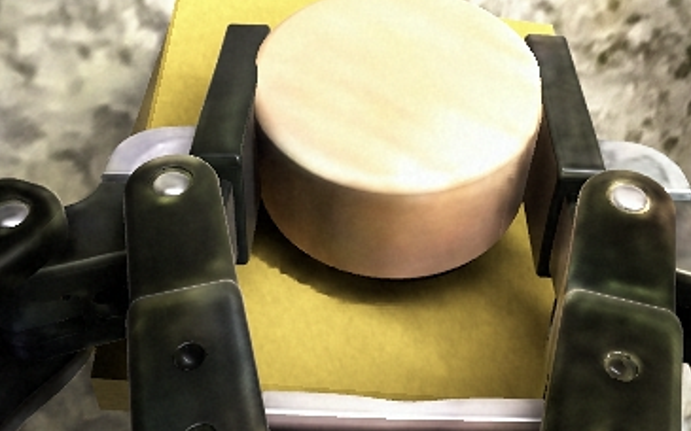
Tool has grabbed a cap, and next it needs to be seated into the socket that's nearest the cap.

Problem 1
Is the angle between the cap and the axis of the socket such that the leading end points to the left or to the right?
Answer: Right
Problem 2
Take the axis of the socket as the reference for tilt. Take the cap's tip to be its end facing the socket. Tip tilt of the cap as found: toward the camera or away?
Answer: As found, the tip is tilted 7° toward the camera.
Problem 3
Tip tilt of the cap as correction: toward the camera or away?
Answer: As correction, the tip should be tilted 7° away from the camera.
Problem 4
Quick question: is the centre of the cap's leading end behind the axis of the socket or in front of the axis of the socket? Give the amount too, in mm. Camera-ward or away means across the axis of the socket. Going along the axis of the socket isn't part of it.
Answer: In front, 5.8 mm
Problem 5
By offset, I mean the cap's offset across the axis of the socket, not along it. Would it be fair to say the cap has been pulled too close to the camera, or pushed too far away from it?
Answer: pulled
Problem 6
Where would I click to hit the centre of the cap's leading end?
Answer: (391, 167)
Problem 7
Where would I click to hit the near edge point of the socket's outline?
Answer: (348, 273)
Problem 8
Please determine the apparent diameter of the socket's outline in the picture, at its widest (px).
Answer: 261 px
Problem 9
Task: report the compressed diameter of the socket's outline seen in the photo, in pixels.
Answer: 218 px
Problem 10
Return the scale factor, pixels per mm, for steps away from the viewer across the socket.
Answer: 4.5
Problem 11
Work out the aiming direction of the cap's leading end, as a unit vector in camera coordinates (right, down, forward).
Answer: [-0.03, 0.72, 0.69]
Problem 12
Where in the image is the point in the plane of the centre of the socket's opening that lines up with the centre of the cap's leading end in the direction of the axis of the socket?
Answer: (384, 186)
